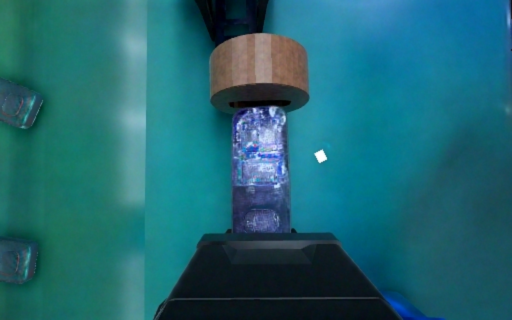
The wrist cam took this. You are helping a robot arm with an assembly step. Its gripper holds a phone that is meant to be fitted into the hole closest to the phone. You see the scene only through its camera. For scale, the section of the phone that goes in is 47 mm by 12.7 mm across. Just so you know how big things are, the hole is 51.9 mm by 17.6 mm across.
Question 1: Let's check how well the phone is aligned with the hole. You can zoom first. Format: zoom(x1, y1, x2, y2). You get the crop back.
zoom(190, 60, 390, 260)
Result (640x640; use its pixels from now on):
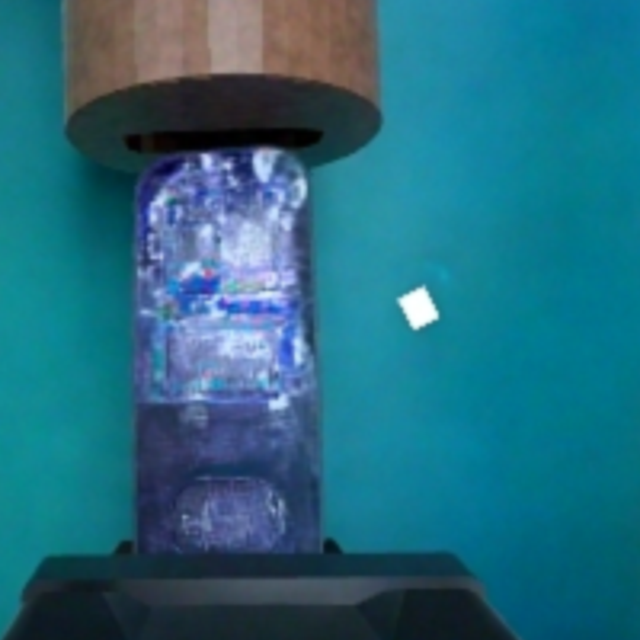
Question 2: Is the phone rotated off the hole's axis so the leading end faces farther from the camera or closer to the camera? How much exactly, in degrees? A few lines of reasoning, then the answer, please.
If it were straight, the phone would be seen about 73° from end-on
It's seen about 68° from end-on
Its back end leans 73 - 68 = 5° closer to the camera, so its leading end points farther from the camera
=> 5 degrees farther
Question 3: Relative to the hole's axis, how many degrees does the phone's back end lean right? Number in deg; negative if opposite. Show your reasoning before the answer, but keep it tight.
Leading end at (222, 154)
50 mm back along its center line: (225, 339)
If it were straight, that would be at (226, 340)
The difference has a component of 1.4 px left
At about 3.82 px/mm, that's 1.4 / 3.82 = 0.4 mm
Its back end leans asin(0.4 / 50) = 0° that way
=> 0
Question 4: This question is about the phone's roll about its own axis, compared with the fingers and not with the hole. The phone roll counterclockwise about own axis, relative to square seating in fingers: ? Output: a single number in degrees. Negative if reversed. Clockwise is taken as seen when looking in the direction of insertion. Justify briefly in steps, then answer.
Across its leading end, its midline runs from (159, 159) to (286, 149)
Square in the fingers, that would run from (157, 155) to (286, 153)
So it's rolled about 9° counterclockwise
=> 9
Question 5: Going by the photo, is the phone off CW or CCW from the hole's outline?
It's off 8° CCW.
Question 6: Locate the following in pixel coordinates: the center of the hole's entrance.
(222, 141)
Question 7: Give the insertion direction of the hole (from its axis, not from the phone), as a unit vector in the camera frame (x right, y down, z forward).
[-0.02, -1.00, 0.04]
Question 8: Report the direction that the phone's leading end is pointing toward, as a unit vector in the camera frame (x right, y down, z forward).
[-0.01, -0.99, 0.14]
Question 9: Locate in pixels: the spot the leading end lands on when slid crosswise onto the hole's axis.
(223, 151)
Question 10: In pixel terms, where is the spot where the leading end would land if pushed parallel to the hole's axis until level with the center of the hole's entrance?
(221, 143)
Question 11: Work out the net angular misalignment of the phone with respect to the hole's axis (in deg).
6
